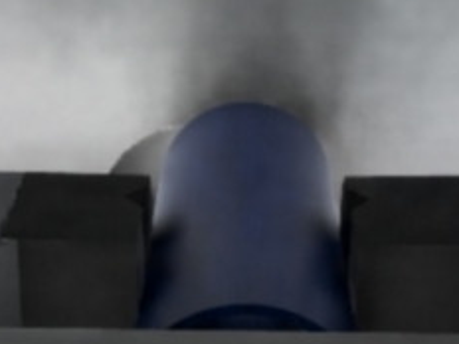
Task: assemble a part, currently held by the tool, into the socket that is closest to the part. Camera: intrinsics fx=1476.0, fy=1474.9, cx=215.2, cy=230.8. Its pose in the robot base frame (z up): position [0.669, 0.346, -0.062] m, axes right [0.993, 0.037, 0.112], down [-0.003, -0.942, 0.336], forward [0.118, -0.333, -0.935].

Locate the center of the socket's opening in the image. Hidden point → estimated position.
(187, 211)
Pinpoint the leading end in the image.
(245, 182)
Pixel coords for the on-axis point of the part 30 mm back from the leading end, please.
(245, 306)
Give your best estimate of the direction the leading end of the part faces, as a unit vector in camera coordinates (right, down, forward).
[0.02, -0.34, 0.94]
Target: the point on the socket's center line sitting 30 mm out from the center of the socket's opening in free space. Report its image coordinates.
(223, 334)
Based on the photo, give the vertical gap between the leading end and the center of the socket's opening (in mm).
4 mm
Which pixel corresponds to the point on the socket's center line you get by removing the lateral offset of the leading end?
(191, 224)
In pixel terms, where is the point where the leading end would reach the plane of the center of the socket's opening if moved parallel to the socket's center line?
(240, 170)
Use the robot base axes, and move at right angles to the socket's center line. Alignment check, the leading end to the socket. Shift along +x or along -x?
-x
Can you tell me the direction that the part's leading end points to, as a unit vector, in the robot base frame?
[0.13, 0.01, -0.99]
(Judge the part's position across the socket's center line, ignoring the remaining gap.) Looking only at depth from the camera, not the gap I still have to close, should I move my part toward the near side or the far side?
Toward the far side.
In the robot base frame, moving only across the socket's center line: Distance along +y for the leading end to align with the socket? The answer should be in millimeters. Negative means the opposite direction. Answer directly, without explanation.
-4
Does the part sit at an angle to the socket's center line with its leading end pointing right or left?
right
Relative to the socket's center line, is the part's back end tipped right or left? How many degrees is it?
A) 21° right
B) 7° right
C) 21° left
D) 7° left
D
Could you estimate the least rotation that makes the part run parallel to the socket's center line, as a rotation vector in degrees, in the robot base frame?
[-1, 7, 0]
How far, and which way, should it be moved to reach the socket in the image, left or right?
6 mm left
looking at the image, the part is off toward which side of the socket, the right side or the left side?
the right side
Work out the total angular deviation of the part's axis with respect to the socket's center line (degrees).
8°
